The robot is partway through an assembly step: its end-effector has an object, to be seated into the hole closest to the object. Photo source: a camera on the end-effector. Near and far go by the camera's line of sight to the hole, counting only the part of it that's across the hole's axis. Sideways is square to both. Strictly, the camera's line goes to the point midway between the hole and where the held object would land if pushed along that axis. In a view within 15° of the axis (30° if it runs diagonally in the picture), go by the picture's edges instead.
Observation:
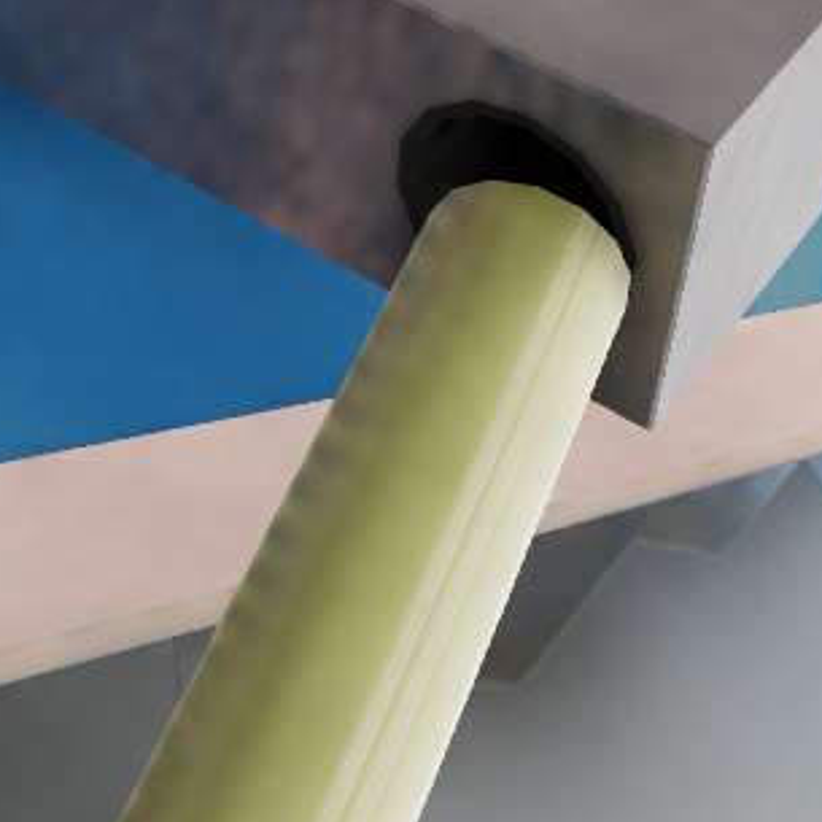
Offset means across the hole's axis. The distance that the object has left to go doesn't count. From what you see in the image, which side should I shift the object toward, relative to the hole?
The left
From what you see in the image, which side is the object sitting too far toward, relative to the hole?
The right
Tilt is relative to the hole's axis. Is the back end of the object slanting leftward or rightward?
It slants rightward.
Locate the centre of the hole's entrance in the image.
(512, 219)
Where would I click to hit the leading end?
(527, 260)
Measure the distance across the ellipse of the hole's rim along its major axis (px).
247
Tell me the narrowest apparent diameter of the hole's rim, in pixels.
157
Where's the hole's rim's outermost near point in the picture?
(569, 157)
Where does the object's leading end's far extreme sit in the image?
(480, 311)
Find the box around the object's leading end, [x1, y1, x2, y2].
[427, 180, 630, 335]
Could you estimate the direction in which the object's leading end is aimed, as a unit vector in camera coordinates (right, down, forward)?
[0.34, -0.64, 0.69]
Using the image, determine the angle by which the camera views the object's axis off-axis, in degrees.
50
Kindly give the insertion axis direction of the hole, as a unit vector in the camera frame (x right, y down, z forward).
[0.54, -0.51, 0.66]
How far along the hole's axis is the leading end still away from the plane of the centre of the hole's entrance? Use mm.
3 mm
